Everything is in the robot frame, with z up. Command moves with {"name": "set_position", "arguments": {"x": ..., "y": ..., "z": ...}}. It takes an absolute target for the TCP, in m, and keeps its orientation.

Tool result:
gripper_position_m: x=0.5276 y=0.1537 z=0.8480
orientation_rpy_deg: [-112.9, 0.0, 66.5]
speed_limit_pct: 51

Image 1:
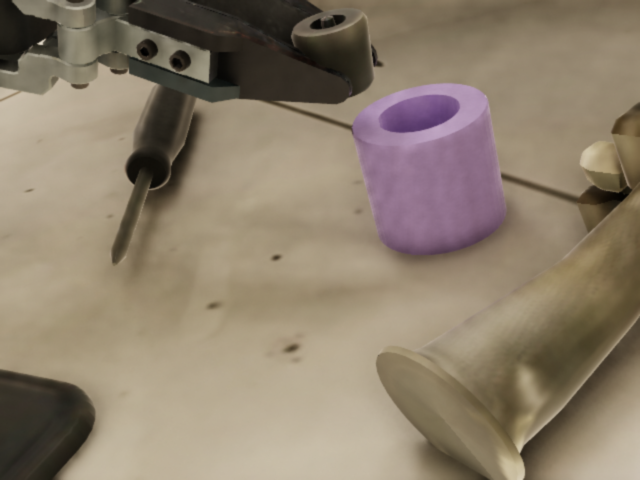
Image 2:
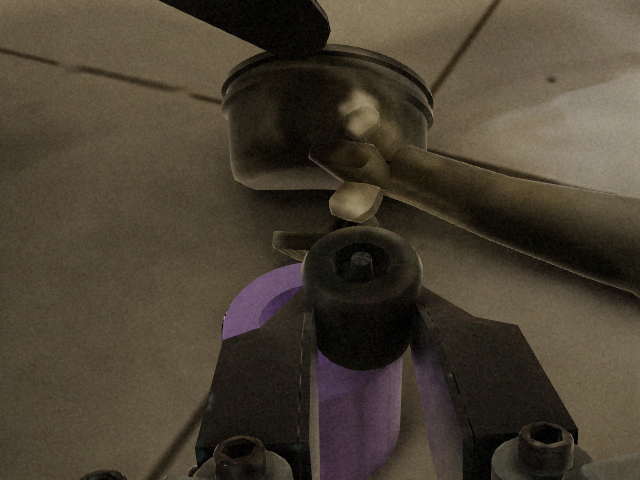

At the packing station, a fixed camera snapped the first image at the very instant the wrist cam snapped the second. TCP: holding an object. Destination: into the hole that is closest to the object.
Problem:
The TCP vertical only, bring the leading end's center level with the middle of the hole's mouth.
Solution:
{"name": "set_position", "arguments": {"x": 0.5276, "y": 0.1537, "z": 0.8346}}
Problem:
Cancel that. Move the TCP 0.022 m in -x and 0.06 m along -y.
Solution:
{"name": "set_position", "arguments": {"x": 0.5056, "y": 0.0937, "z": 0.8480}}
